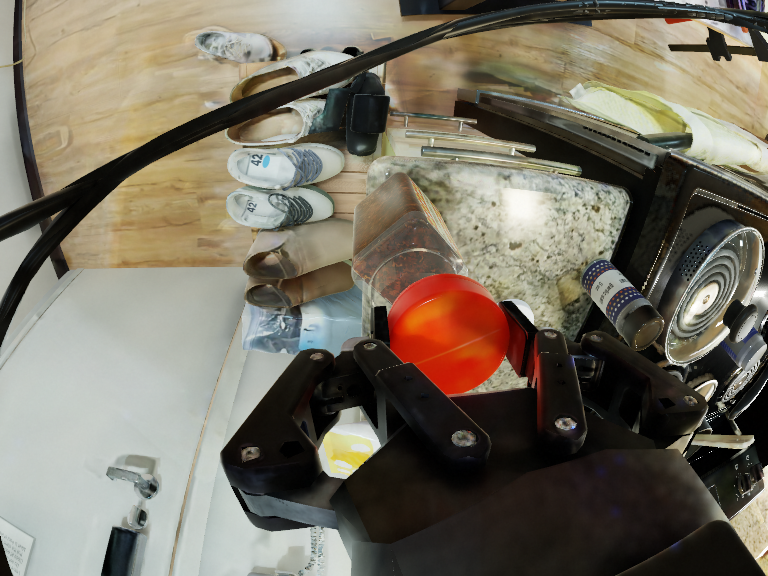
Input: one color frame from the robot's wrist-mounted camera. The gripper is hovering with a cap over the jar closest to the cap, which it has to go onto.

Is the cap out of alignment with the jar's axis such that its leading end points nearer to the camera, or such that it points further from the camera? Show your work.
If it were straight, the cap would be seen about 43° from end-on
It's seen about 30° from end-on
Its tail end leans 43 - 30 = 13° nearer to the camera, so its leading end points further from the camera
=> Further
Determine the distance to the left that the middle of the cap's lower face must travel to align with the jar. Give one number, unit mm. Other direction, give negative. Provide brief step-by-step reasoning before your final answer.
Leading end at [443, 326], jar at [419, 313]
Gap along the axis ≈ 14.0 mm
Pushed straight on, it lands at [437, 308]
Its miss has a component of 18.4 px to the right
Scale that way ≈ 1.91 px/mm
Offset = 18.4 / 1.91 = 9.6 mm
=> 9.6
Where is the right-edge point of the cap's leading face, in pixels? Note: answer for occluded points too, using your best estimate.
[496, 309]
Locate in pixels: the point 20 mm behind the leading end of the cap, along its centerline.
[451, 347]
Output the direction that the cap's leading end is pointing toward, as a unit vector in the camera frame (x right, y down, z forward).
[-0.03, -0.37, 0.93]
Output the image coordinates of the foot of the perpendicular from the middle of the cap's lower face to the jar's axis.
[424, 331]
